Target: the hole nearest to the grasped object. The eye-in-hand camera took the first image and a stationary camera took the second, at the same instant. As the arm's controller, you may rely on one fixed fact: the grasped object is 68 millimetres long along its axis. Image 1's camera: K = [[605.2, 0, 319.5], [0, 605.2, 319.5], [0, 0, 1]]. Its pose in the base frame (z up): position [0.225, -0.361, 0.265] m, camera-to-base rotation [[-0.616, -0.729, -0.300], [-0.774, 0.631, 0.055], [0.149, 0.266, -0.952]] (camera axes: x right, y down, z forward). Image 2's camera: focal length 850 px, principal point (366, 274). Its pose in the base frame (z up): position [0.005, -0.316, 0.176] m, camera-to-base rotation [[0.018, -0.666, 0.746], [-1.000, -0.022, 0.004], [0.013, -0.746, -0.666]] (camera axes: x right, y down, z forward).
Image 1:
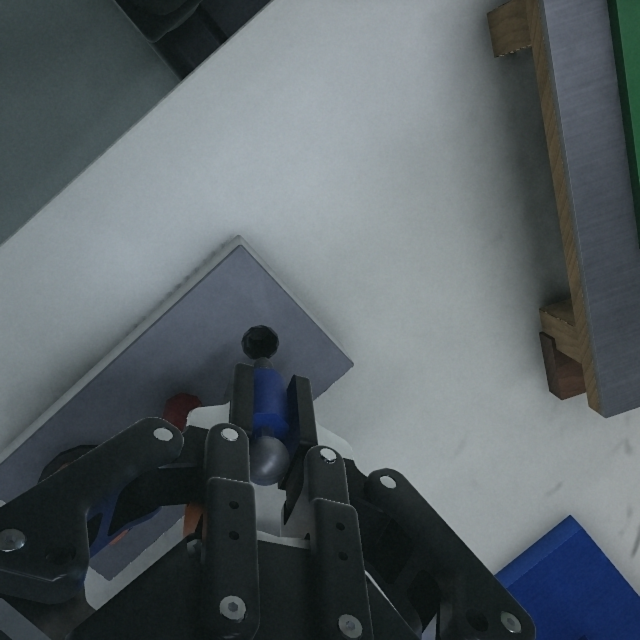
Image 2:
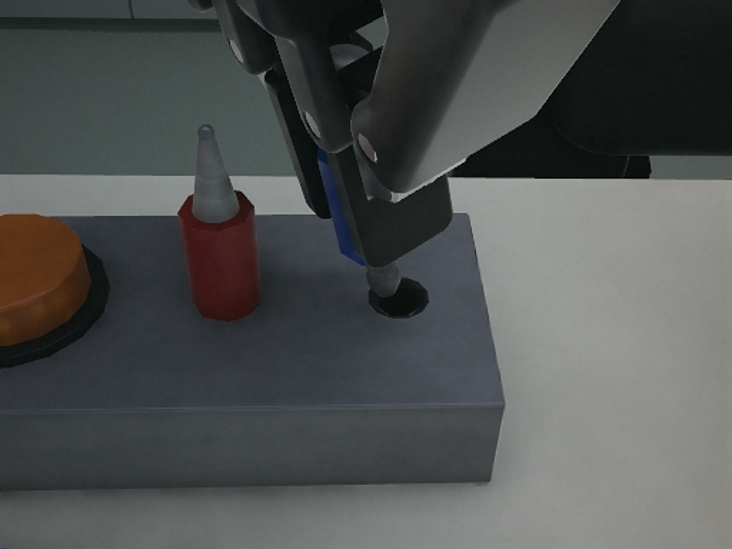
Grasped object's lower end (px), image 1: (262, 362)
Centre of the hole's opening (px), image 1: (260, 343)
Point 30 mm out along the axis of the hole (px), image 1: (264, 368)
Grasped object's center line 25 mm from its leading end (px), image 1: (263, 397)
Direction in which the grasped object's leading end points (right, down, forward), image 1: [-0.10, -0.45, 0.89]
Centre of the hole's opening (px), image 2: (398, 297)
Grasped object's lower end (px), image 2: (386, 290)
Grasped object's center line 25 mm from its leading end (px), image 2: (371, 216)
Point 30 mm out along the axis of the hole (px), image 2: (403, 200)
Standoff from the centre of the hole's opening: 7 mm
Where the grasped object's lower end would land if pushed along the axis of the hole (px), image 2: (385, 310)
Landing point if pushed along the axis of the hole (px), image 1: (261, 356)
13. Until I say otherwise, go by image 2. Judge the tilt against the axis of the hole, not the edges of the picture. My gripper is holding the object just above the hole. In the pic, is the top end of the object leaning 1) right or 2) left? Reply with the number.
2
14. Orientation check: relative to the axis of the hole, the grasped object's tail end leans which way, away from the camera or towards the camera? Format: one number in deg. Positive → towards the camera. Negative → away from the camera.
7
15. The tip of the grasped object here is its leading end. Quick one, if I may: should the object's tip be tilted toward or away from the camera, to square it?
Toward
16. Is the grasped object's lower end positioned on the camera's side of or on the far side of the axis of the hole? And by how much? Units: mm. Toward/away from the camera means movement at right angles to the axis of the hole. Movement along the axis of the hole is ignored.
5 mm to the camera's side
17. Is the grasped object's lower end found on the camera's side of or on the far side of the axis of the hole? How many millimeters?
5 mm to the camera's side
